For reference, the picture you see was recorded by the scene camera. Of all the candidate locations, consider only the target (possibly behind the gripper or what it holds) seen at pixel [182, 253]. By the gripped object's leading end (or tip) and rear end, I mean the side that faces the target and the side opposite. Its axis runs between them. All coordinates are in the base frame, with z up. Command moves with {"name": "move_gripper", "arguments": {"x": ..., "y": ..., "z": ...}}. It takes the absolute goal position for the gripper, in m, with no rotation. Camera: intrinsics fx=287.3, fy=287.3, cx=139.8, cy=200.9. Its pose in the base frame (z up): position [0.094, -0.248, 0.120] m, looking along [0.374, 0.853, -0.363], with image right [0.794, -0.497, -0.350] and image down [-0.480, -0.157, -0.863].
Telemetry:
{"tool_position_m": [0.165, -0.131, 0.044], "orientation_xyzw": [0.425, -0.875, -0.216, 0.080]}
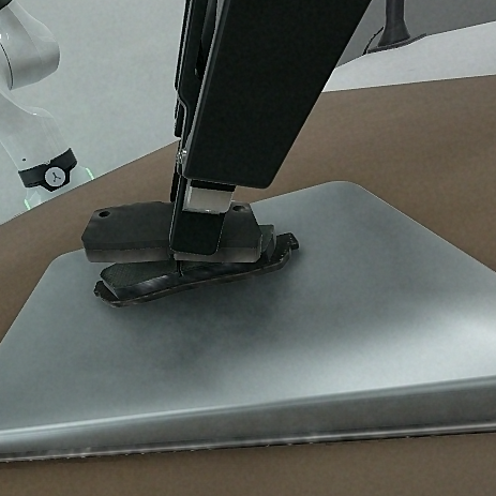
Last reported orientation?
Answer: [0.425, -0.875, -0.216, 0.080]
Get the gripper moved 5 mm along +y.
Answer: {"name": "move_gripper", "arguments": {"x": 0.165, "y": -0.126, "z": 0.044}}
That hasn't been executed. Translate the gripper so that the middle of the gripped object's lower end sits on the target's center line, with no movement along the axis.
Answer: {"name": "move_gripper", "arguments": {"x": 0.174, "y": -0.126, "z": 0.044}}
